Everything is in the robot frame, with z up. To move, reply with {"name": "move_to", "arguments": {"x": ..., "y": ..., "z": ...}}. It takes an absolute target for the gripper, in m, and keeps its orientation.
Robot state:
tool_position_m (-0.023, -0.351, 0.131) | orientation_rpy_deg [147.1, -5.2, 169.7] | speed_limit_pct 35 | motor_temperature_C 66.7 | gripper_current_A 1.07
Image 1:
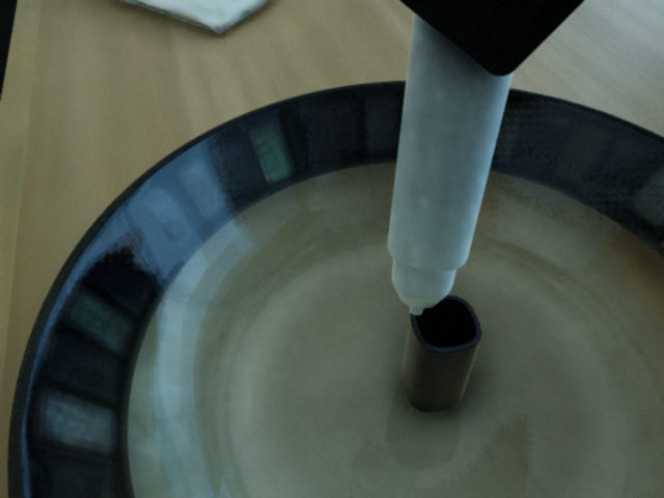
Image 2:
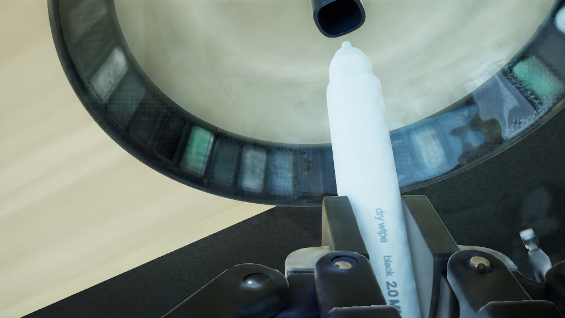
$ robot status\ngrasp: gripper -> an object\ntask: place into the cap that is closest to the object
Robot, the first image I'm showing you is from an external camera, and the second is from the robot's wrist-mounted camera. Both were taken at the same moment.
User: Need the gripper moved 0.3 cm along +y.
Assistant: {"name": "move_to", "arguments": {"x": -0.023, "y": -0.348, "z": 0.131}}
